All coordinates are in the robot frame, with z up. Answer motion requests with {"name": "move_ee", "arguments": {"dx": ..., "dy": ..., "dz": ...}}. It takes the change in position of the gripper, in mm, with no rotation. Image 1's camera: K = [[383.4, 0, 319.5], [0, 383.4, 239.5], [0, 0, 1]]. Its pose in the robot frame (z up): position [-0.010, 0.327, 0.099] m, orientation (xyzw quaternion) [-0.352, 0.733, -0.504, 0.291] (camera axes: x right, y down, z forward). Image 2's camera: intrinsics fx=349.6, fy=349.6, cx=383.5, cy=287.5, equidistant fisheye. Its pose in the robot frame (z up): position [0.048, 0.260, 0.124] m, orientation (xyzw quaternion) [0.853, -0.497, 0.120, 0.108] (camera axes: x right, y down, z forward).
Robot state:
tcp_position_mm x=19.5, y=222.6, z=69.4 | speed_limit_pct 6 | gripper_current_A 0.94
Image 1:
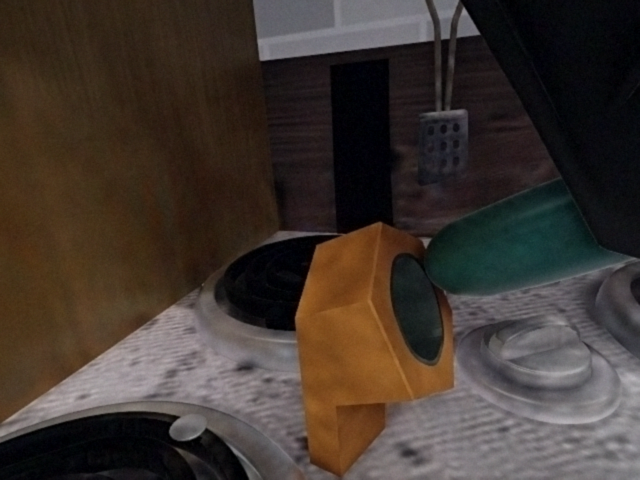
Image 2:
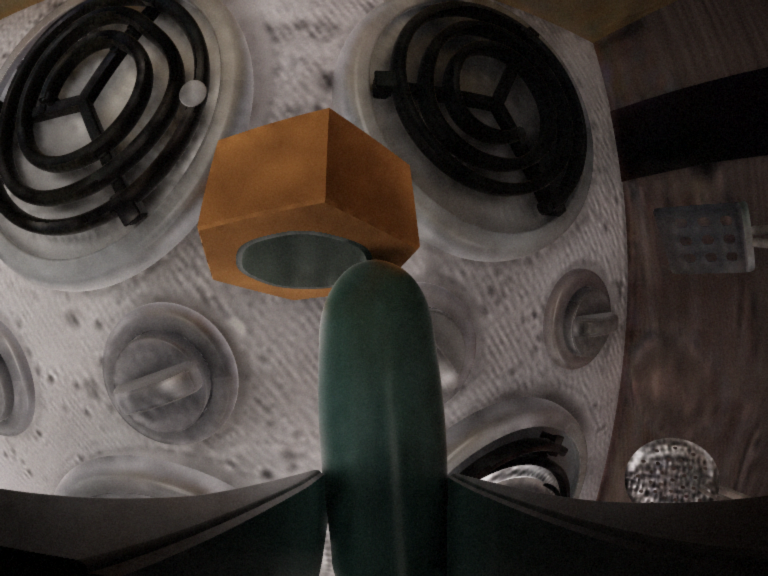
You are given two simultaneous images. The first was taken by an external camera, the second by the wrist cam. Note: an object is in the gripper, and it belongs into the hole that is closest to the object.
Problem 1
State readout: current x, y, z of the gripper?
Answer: x=19.5, y=222.6, z=69.4
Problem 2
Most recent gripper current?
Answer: 0.94 A
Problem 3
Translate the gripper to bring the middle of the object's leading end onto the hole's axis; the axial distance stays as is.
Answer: {"name": "move_ee", "arguments": {"dx": -8.0, "dy": 12.3, "dz": -4.1}}
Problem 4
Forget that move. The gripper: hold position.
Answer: {"name": "move_ee", "arguments": {"dx": 0.0, "dy": 0.0, "dz": 0.0}}
